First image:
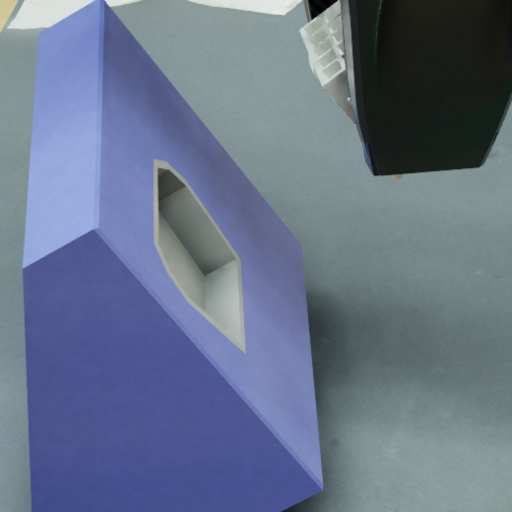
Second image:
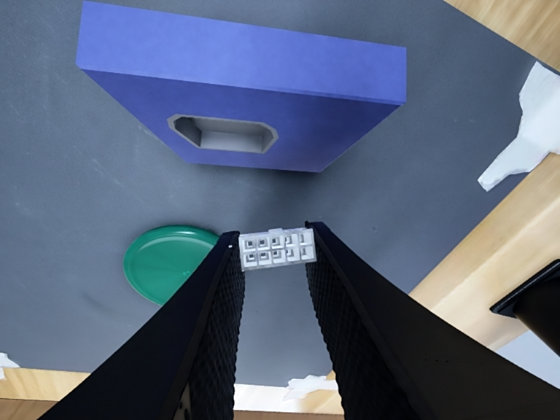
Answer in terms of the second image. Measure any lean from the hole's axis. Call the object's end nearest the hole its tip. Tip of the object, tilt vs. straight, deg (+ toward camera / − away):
-3.8°
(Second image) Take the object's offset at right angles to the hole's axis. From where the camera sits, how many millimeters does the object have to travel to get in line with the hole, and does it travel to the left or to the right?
17.9 mm, to the left
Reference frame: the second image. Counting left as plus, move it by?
17.9 mm
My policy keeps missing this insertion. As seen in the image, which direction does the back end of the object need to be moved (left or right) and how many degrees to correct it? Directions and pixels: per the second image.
Left, 8.4 degrees
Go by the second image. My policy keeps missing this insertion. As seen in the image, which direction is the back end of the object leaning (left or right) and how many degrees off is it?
Right, 8.4 degrees
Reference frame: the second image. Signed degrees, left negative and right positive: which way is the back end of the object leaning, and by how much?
+8.4°
